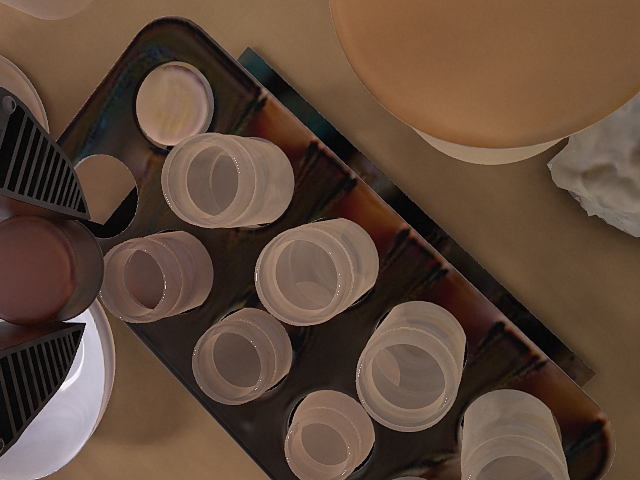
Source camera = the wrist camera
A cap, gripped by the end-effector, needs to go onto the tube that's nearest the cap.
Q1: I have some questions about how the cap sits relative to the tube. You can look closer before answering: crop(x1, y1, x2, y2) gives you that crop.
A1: crop(0, 180, 260, 440)
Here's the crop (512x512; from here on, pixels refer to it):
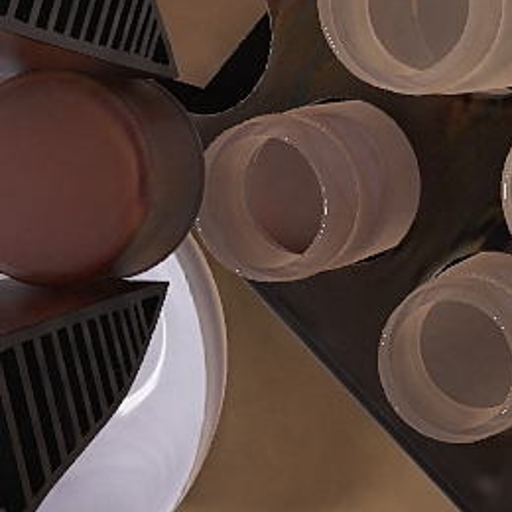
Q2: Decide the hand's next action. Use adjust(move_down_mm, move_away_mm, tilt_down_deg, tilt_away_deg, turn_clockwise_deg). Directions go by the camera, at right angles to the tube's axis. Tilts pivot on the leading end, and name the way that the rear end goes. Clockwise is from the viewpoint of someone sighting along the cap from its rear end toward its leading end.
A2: adjust(9.0, -11.0, 4, 8, 0)
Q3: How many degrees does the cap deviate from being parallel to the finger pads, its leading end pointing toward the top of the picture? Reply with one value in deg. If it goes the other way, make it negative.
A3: 1
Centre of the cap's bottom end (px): (107, 174)
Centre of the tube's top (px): (259, 202)
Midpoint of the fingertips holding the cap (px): (84, 178)
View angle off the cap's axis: 30°
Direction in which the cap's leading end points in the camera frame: [0.12, 0.02, 0.99]
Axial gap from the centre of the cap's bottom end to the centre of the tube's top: 20.2 mm
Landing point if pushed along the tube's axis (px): (189, 160)
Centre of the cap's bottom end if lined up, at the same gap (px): (184, 221)
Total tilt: 9°
